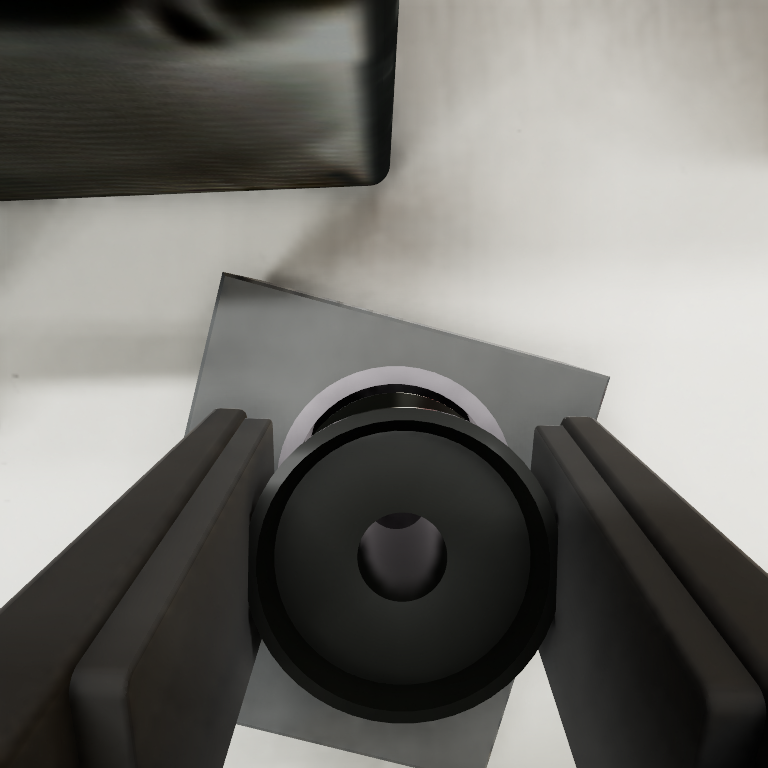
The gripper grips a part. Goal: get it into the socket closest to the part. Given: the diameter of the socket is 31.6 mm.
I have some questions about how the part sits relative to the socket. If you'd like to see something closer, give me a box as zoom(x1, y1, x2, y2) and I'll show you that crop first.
zoom(130, 200, 590, 660)
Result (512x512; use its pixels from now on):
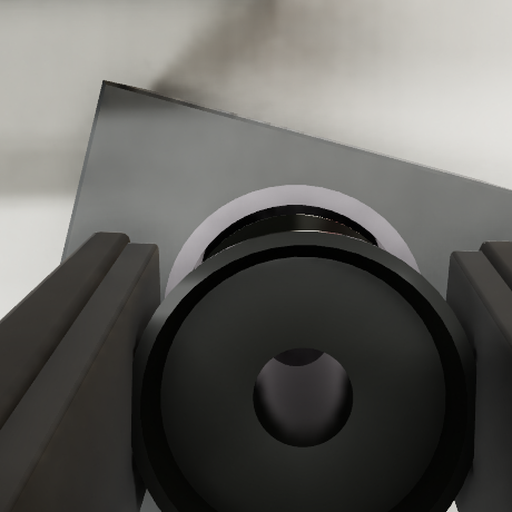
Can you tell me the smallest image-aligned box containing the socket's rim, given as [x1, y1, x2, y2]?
[183, 204, 407, 422]
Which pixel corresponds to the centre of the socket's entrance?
(295, 315)
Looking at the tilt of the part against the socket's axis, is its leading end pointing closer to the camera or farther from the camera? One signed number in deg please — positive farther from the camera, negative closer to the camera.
5
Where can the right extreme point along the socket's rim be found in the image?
(407, 307)
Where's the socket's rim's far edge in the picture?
(303, 422)
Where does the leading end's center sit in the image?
(296, 327)
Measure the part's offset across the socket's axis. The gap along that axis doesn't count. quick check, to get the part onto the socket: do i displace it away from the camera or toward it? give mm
toward the camera, 0.8 mm
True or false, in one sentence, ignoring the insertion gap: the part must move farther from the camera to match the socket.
False, it must not move farther from the camera.
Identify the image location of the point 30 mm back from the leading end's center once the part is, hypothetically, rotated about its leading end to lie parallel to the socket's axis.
(303, 424)
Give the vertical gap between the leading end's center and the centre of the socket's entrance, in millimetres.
2.9 mm
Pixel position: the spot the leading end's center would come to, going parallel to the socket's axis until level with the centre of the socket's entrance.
(295, 321)
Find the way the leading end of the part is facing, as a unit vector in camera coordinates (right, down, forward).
[0.00, -0.03, 1.00]
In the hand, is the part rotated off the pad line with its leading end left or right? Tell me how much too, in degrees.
left, 1°
